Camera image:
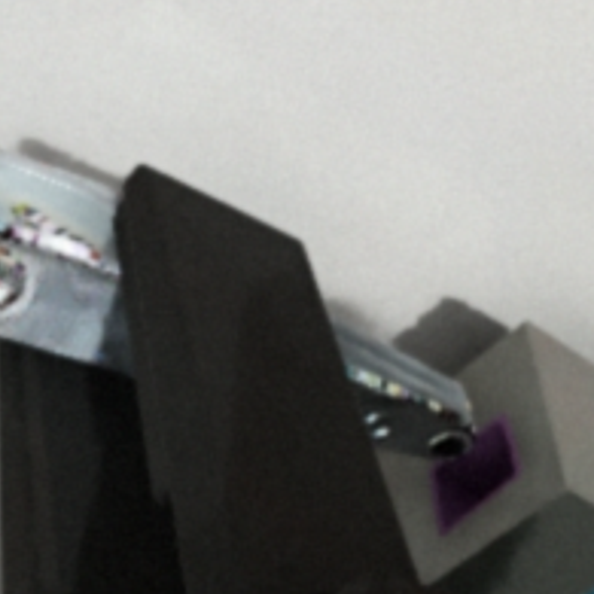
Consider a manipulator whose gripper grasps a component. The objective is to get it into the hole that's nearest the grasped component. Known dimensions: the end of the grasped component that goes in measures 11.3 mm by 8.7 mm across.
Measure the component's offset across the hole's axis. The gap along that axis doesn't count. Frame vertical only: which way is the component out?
Toward the top
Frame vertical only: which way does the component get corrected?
Toward the bottom
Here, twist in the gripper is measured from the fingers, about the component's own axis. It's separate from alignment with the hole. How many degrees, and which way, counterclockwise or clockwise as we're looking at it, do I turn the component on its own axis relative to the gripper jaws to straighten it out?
5 degrees counterclockwise
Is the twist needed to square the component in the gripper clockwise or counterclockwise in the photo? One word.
counterclockwise
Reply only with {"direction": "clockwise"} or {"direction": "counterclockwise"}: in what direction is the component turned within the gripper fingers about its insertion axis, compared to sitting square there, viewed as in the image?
{"direction": "clockwise"}
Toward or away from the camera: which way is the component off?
Away from the camera
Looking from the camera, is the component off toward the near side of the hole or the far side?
Far side
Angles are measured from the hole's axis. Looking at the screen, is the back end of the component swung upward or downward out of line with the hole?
downward
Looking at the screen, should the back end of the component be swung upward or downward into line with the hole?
upward
